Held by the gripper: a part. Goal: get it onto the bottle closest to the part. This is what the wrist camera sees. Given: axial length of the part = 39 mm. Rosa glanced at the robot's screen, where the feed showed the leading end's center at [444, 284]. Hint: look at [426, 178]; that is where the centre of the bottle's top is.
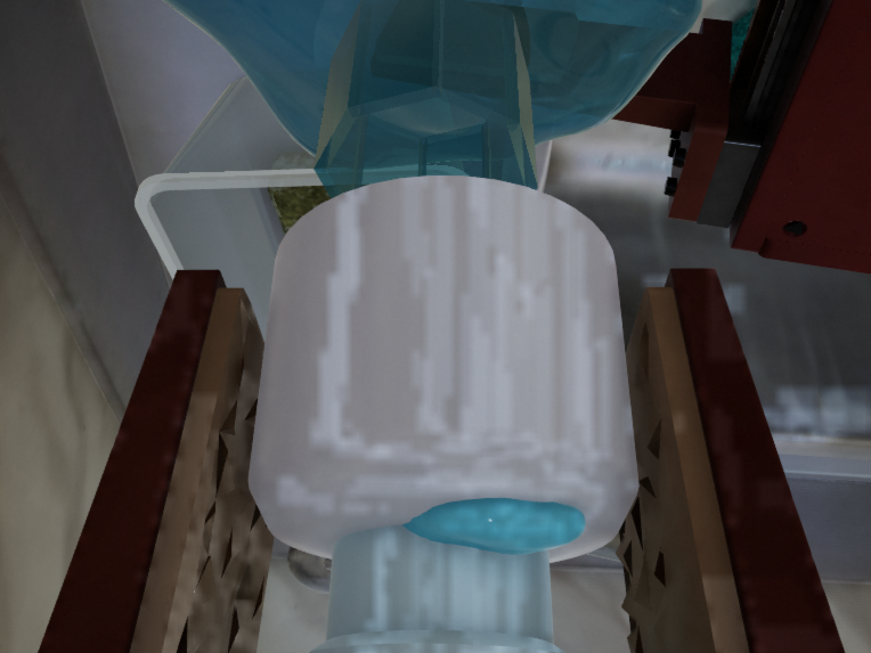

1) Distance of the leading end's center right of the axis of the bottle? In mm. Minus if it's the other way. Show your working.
Leading end at [444, 284], bottle at [426, 178]
Gap along the axis ≈ 20.8 mm
Pushed straight on, it lands at [447, 134]
Its miss has a component of 19.5 px right
Scale that way ≈ 8.99 px/mm
Offset = 19.5 / 8.99 = 2.2 mm
Final answer: 2.2
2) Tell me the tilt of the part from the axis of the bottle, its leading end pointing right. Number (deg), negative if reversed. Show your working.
Leading end at [444, 284]
30 mm back along its center line: [441, 629]
If it were straight, that would be at [438, 619]
The difference has a component of 4.0 px right
At about 13.88 px/mm, that's 4.0 / 13.88 = 0.3 mm
Its tail end leans asin(0.3 / 30) = 1° that way, so its leading end points left
Final answer: -1
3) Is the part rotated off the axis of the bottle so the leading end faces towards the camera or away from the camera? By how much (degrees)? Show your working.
If it were straight, the part would be seen about 51° from end-on
It's seen about 58° from end-on
Its tail end leans 58 - 51 = 7° away from the camera, so its leading end points towards the camera
Final answer: Towards, 7 degrees
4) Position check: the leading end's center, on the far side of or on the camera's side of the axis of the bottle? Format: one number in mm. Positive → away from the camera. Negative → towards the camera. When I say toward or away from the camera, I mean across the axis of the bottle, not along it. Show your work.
Leading end at [444, 284], bottle at [426, 178]
Gap along the axis ≈ 20.8 mm
Pushed straight on, it lands at [447, 134]
Its miss has a component of 44.8 px towards the camera
Scale that way ≈ 6.81 px/mm
Offset = 44.8 / 6.81 = 6.6 mm
Final answer: -6.6
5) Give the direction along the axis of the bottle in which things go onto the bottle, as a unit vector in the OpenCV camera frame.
[0.02, -0.81, 0.58]
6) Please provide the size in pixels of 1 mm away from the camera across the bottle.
6.4
